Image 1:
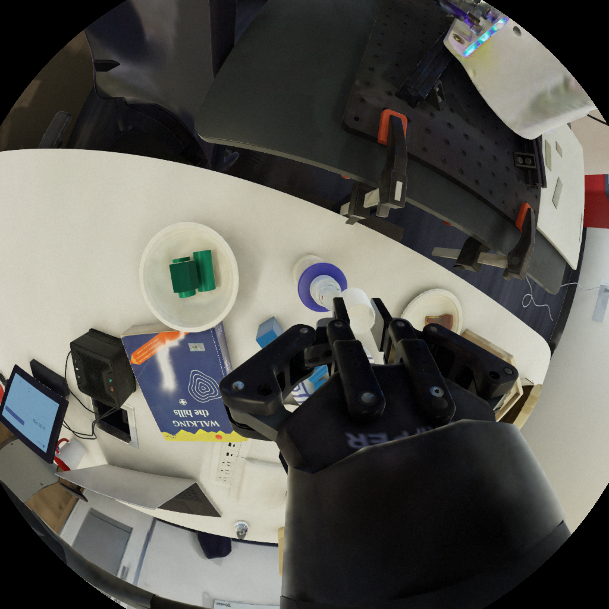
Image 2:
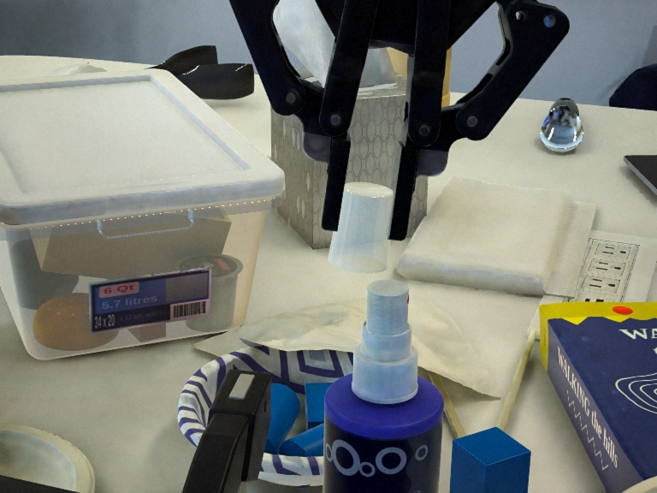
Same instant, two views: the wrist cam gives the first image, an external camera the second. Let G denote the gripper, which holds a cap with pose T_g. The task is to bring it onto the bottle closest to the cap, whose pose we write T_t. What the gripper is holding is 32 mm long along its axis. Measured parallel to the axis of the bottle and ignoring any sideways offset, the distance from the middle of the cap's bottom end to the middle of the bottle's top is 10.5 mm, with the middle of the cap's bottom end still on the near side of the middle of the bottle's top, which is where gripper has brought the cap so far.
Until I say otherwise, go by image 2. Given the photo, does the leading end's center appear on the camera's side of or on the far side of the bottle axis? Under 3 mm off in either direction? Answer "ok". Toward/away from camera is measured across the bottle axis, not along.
ok
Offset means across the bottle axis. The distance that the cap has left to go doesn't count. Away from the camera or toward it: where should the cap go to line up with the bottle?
Away from it
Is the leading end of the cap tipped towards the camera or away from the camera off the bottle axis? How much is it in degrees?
towards, 5 degrees
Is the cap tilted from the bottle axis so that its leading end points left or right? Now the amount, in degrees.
left, 6 degrees
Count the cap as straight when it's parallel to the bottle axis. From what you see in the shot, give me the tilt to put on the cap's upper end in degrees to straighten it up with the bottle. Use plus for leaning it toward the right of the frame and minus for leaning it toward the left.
-6°
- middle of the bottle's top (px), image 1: [333, 300]
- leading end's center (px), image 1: [352, 302]
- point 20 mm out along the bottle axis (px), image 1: [339, 307]
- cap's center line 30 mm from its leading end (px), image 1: [359, 318]
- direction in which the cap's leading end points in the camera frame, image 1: [0.03, -0.34, 0.94]
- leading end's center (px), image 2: [357, 263]
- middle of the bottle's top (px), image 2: [387, 287]
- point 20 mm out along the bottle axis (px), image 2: [389, 241]
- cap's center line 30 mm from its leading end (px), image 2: [368, 192]
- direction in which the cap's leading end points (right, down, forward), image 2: [-0.13, 0.95, 0.30]
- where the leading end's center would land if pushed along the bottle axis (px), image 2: [357, 287]
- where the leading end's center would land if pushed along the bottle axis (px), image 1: [349, 299]
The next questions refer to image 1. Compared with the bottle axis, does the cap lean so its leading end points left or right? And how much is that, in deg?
right, 6 degrees
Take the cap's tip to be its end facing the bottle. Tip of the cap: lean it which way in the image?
Left
